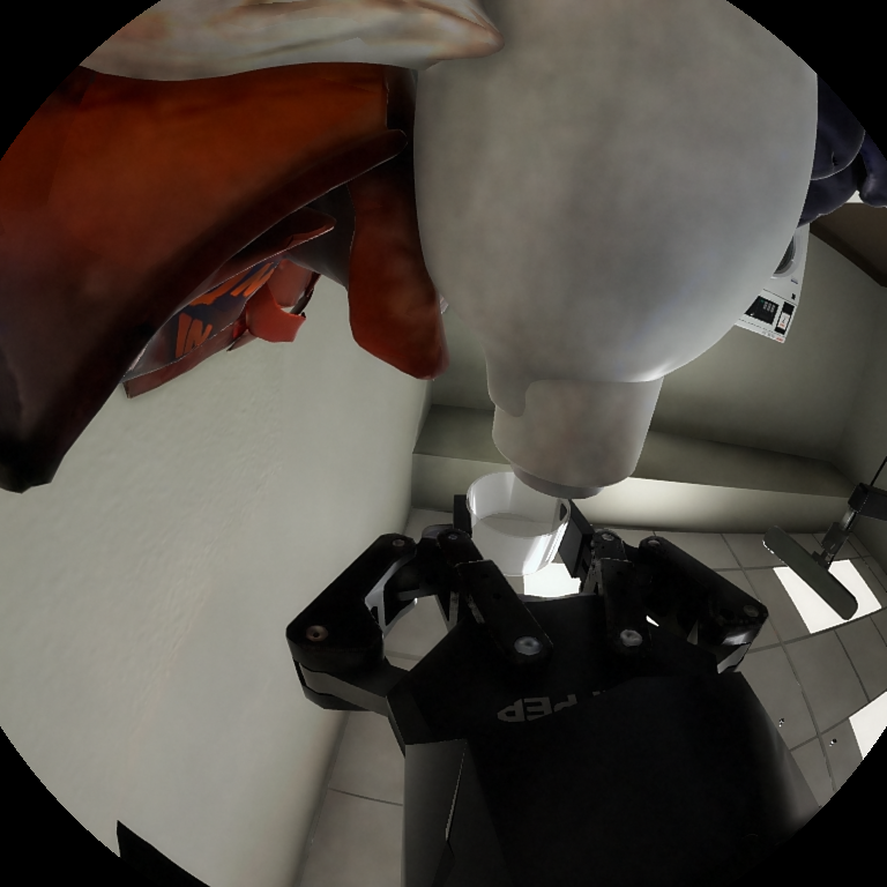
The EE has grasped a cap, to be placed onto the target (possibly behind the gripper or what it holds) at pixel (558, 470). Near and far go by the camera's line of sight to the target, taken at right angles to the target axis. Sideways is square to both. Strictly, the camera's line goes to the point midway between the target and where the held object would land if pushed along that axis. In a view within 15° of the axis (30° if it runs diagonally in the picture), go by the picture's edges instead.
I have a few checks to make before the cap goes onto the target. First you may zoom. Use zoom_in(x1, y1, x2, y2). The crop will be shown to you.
zoom_in(380, 340, 660, 620)
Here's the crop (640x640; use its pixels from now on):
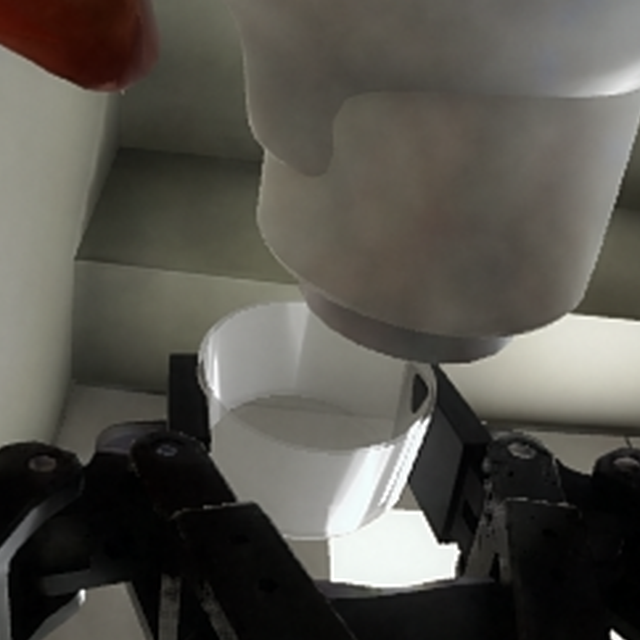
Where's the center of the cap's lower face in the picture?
(319, 367)
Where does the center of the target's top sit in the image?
(409, 297)
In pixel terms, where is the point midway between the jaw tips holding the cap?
(300, 396)
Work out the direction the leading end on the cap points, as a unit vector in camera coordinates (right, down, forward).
[0.03, -0.86, -0.51]
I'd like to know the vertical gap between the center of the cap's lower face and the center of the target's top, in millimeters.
18.3 mm
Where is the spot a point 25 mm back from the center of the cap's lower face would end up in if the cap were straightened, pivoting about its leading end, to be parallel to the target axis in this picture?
(296, 462)
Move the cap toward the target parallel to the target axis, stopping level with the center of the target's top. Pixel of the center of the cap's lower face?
(336, 285)
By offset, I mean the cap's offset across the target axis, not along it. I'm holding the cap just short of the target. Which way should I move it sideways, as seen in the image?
Right.
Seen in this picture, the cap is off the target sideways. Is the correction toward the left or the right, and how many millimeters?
Toward the right, 13.2 mm
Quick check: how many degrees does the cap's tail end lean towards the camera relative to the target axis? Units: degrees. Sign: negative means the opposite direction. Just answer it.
-2.9
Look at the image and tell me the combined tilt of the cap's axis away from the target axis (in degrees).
3.0 degrees
